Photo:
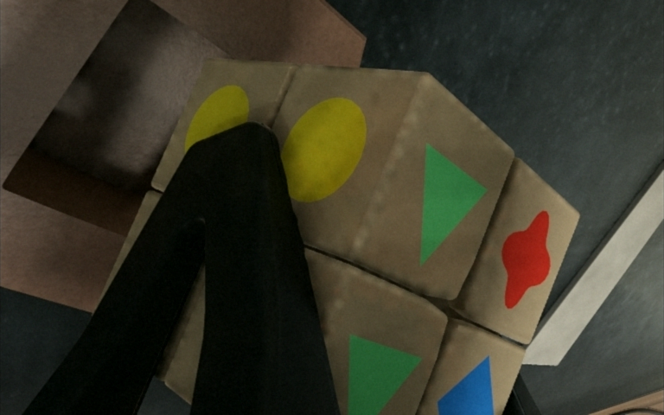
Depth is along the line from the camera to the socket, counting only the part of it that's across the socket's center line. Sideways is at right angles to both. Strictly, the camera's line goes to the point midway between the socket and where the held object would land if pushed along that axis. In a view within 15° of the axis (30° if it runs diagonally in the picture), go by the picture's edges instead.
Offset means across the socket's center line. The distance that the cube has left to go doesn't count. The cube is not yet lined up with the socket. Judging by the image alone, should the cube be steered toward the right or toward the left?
Toward the left

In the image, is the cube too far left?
No

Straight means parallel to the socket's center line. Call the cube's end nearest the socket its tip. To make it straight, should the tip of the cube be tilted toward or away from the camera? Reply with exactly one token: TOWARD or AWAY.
TOWARD

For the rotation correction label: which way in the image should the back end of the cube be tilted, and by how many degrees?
Left, 19.2°

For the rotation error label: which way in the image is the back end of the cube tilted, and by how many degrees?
Right, 19.2°
